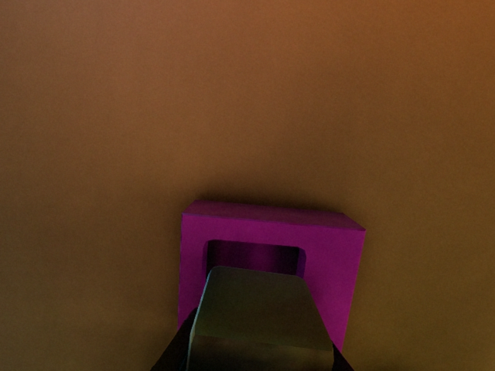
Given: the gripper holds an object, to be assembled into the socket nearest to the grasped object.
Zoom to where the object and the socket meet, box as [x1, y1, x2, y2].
[130, 141, 360, 371]
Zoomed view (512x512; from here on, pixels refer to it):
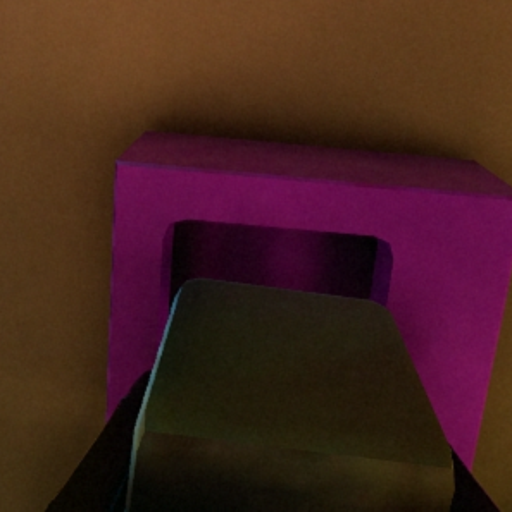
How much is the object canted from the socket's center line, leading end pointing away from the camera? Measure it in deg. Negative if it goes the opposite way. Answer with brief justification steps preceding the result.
Leading end at (271, 373)
20 mm back along its center line: (273, 470)
If it were straight, that would be at (272, 471)
The difference has a component of 0.8 px closer to the camera
At about 5.48 px/mm, that's 0.8 / 5.48 = 0.1 mm
Its rear end leans asin(0.1 / 20) = 0° that way
So: 0
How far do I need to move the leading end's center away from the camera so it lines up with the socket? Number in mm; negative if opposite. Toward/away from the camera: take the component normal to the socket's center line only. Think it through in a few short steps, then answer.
Leading end at (271, 373), socket at (269, 331)
Gap along the axis ≈ 3.5 mm
Pushed straight in, it lands at (270, 360)
Its miss has a component of 29.2 px farther from the camera
Scale that way ≈ 4.42 px/mm
Offset = 29.2 / 4.42 = 6.6 mm
So: -6.6
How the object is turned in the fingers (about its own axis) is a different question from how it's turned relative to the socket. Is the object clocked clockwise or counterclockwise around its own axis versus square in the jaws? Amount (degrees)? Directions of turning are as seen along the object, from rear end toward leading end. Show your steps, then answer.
Across its leading end, its midline runs from (173, 361) to (367, 386)
Square in the fingers, that would run from (172, 375) to (369, 372)
So it's rolled about 9° clockwise
So: 9 degrees clockwise
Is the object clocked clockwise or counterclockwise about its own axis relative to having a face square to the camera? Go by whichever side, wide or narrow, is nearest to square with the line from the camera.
clockwise
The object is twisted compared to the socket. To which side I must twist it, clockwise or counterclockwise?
Counterclockwise
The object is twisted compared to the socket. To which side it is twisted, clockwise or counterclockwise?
Clockwise
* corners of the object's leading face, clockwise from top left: (185, 271), (386, 298), (350, 468), (162, 445)
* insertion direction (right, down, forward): [0.01, -0.18, 0.98]
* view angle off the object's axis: 40 degrees
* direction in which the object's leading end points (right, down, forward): [0.00, -0.17, 0.98]
